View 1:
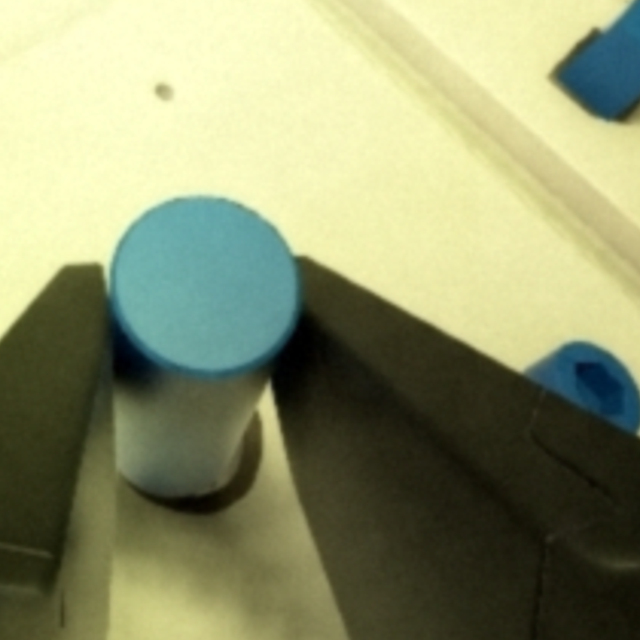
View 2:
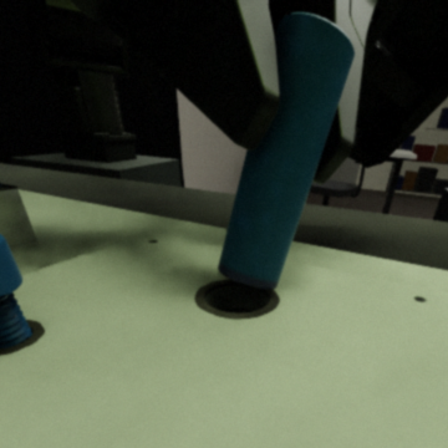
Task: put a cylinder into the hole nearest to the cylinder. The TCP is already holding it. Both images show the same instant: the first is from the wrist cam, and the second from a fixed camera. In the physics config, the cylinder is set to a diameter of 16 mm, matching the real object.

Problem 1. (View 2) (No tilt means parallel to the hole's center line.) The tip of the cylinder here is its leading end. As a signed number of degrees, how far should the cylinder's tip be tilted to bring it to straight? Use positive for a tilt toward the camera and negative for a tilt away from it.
-12°
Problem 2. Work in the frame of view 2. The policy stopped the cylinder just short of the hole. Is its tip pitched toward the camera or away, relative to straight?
Its tip is pitched toward the camera.
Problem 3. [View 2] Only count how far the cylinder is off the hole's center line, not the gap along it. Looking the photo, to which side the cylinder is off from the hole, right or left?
Right
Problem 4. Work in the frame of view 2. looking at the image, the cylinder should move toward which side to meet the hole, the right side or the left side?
the left side
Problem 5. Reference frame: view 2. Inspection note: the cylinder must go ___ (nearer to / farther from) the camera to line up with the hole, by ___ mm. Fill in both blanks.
Nearer to, 3 mm
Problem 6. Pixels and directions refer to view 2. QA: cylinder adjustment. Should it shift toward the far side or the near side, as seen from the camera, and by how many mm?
Near side, 3 mm
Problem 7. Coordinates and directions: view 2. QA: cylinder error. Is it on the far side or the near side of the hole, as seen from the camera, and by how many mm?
Far side, 3 mm
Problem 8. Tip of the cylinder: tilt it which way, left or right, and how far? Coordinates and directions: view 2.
15° to the right
